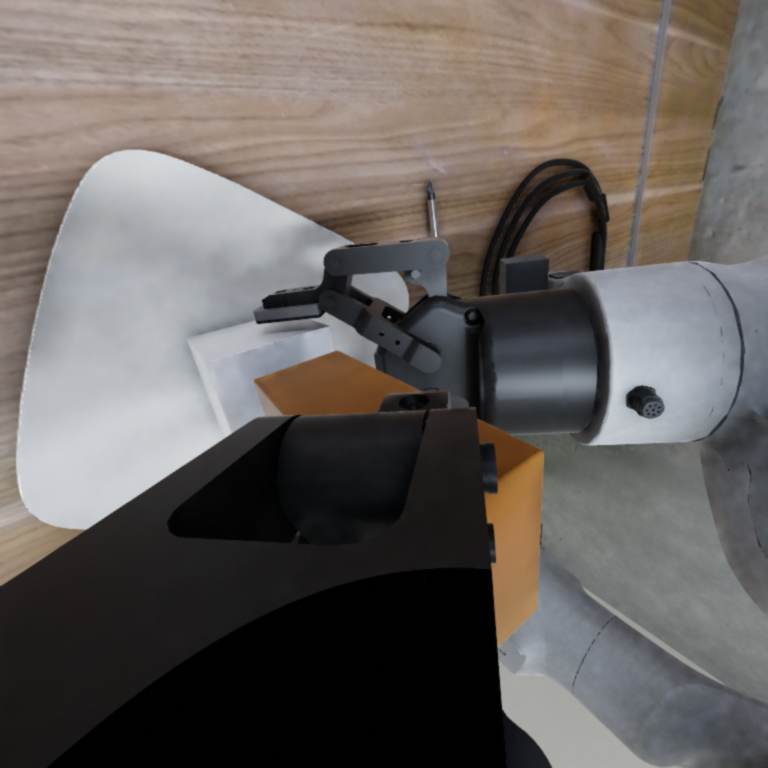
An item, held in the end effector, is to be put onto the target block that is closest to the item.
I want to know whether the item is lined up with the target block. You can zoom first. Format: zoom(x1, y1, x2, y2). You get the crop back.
zoom(110, 240, 450, 580)
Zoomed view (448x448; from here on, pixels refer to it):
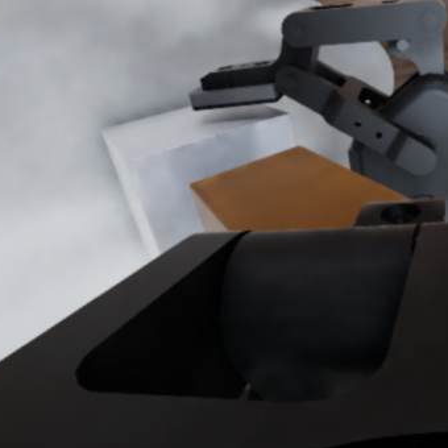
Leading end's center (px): [267, 236]
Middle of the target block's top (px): [236, 209]
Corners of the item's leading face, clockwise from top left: [187, 183], [300, 144], [330, 277], [236, 325]
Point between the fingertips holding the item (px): [428, 351]
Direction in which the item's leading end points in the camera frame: [-0.54, -0.29, 0.79]
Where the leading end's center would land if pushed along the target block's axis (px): [224, 200]

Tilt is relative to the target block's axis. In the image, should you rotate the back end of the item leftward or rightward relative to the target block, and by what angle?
Rightward, 2°

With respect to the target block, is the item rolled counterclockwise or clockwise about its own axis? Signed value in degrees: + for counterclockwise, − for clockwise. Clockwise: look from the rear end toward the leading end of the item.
1

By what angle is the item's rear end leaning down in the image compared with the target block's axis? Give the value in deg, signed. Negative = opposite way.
0

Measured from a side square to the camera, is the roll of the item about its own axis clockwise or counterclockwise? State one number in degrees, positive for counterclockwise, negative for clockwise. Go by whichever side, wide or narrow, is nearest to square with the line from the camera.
-26

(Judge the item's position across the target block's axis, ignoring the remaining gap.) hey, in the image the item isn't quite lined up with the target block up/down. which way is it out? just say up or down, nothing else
up

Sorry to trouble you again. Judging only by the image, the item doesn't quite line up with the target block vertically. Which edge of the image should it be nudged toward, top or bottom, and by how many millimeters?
Bottom, 4.7 mm
